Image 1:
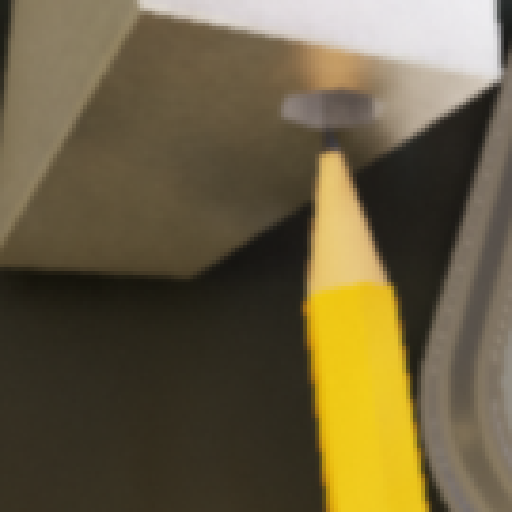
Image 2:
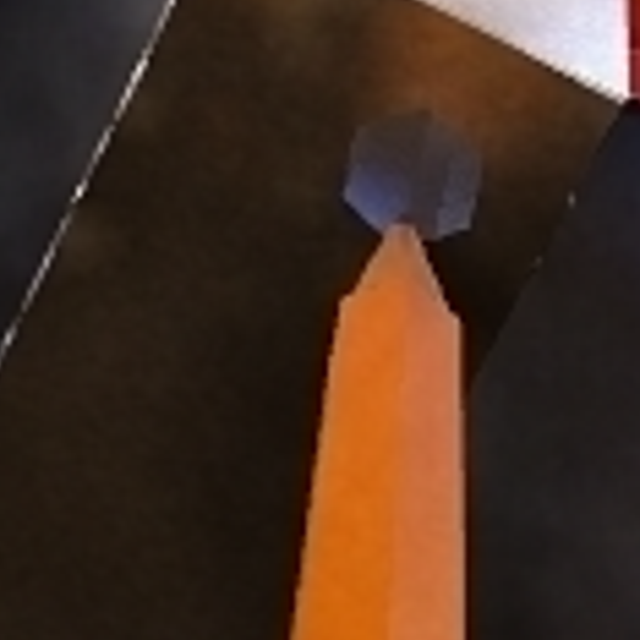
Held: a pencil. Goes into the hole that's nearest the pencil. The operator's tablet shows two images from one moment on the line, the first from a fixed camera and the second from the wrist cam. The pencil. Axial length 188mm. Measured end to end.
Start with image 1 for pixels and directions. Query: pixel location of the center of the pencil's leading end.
(326, 126)

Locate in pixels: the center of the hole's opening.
(332, 109)

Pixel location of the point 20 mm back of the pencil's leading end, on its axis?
(354, 341)

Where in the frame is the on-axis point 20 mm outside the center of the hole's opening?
(337, 333)

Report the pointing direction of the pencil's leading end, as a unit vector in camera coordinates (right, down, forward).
[-0.16, -0.92, 0.36]

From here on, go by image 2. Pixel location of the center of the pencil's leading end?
(402, 216)

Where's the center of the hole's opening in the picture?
(412, 177)

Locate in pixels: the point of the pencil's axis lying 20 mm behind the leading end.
(392, 380)

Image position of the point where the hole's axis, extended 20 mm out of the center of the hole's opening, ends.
(368, 350)

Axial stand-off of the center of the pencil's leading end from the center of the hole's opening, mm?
0.7 mm

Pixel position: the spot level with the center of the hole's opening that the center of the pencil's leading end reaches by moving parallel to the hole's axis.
(404, 211)

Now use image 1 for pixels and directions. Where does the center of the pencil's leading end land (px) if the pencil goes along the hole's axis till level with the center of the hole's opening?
(326, 120)

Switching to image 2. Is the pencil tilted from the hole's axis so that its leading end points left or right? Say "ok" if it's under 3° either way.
left

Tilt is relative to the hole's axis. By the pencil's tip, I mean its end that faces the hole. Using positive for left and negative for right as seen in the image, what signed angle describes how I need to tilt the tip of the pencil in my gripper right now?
-5°

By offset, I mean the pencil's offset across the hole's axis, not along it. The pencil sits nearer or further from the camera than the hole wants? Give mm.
Further, 2.5 mm.

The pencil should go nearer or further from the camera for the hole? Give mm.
Nearer, 2.5 mm.

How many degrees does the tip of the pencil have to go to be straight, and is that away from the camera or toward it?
5°, toward the camera

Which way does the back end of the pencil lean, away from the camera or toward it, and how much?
Toward the camera, 5 degrees.
